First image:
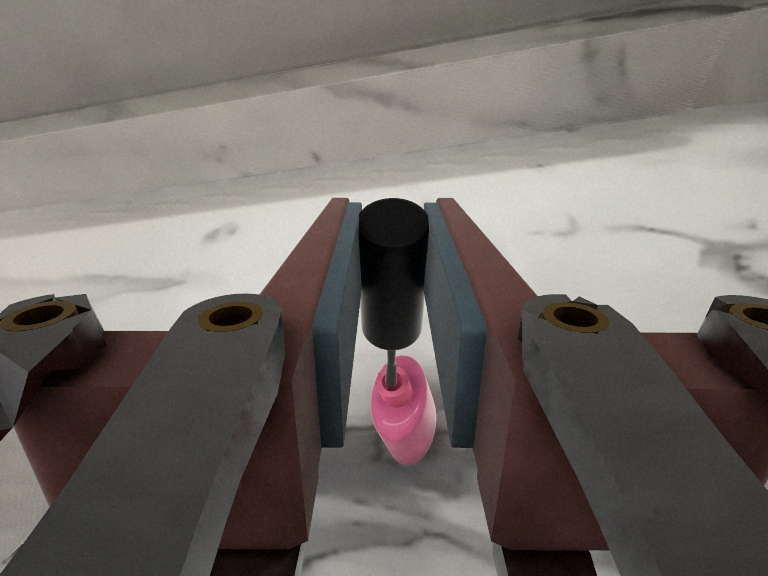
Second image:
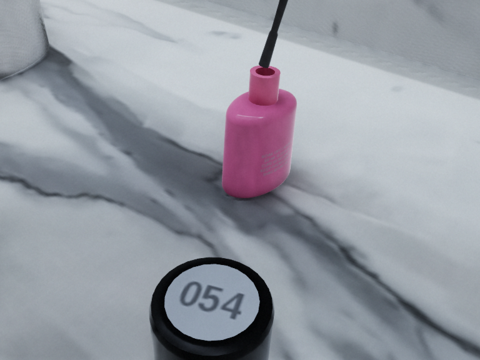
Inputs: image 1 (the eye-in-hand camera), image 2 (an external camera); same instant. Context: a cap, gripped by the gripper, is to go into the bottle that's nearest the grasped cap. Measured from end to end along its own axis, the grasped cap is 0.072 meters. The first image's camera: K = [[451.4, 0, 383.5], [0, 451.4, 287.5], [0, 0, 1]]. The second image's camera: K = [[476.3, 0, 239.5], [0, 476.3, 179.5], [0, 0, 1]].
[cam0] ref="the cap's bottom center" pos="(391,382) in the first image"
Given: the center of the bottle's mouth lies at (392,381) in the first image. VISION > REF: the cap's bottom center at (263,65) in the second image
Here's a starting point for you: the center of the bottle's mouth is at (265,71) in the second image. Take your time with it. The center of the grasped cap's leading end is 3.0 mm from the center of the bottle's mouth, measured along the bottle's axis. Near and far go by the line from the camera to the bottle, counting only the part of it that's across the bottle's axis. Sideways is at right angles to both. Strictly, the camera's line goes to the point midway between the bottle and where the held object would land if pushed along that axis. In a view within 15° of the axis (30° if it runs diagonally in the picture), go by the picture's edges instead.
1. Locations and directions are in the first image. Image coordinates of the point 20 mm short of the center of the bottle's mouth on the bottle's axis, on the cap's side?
(381,357)
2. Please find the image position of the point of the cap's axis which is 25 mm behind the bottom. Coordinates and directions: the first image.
(391,341)
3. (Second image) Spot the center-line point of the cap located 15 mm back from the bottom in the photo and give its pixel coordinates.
(276,25)
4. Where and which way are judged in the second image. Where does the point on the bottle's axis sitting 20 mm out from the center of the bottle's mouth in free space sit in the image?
(269,16)
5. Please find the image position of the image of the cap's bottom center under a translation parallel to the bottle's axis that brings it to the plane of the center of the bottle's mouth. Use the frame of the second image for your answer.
(263,73)
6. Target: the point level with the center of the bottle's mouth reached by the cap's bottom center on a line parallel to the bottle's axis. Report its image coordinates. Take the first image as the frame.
(392,385)
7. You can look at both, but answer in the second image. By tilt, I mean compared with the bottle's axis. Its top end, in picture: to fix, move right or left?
left
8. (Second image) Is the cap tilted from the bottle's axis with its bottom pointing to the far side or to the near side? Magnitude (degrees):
0 degrees
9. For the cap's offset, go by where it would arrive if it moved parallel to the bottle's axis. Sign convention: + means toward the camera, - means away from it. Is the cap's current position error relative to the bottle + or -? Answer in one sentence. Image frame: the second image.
The error is +.
